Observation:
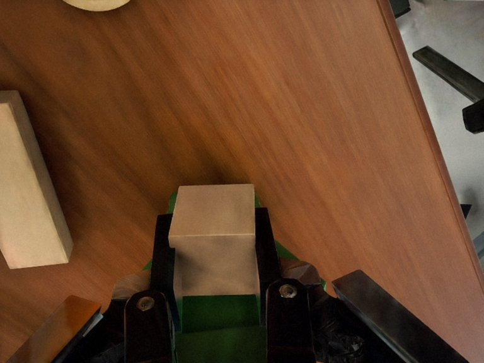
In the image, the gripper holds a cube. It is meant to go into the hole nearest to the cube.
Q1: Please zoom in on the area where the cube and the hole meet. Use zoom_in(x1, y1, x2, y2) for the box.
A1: zoom_in(110, 143, 330, 363)
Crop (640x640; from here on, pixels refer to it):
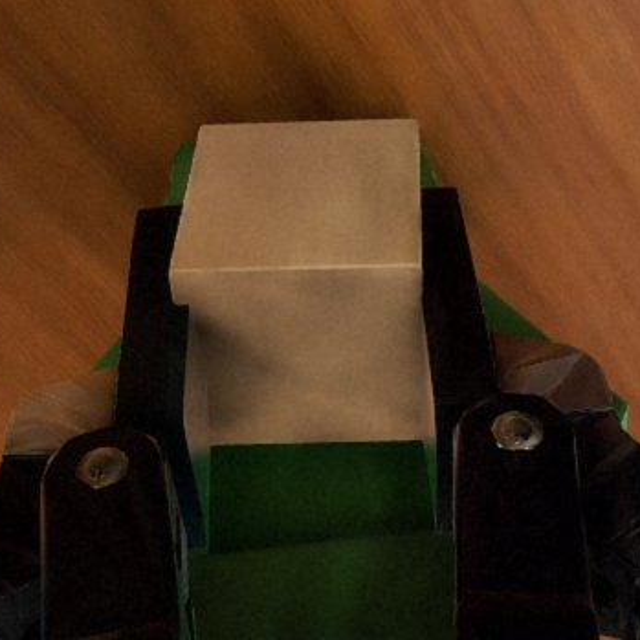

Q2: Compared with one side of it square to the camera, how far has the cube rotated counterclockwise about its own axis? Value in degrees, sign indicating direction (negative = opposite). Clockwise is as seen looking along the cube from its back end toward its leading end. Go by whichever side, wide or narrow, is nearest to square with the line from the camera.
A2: -7

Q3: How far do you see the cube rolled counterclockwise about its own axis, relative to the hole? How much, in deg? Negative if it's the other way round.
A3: -6

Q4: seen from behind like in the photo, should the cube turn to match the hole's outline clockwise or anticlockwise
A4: anticlockwise

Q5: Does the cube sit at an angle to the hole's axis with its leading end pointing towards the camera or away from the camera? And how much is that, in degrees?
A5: 1° towards

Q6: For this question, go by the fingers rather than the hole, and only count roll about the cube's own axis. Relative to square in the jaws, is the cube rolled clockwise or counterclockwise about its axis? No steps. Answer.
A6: Clockwise

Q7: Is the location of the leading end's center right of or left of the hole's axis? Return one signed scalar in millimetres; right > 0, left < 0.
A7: 1

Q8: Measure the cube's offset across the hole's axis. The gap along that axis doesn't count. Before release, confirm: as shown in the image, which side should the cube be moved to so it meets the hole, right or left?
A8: Left

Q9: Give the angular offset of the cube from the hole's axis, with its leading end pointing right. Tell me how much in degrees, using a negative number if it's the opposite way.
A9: -1

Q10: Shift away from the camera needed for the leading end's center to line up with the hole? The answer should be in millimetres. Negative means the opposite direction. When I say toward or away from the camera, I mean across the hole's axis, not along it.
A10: -4

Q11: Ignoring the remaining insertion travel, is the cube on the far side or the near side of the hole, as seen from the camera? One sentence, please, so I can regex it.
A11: It is on the far side.
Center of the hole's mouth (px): (319, 435)
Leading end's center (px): (317, 359)
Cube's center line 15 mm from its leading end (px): (309, 273)
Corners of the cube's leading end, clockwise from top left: (223, 287), (422, 282), (426, 443), (197, 448)
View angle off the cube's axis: 45°
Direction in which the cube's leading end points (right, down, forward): [0.04, 0.83, 0.56]
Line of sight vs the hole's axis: 41°
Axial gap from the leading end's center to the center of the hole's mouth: 10 mm
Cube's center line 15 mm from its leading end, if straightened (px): (308, 274)
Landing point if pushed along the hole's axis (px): (323, 413)
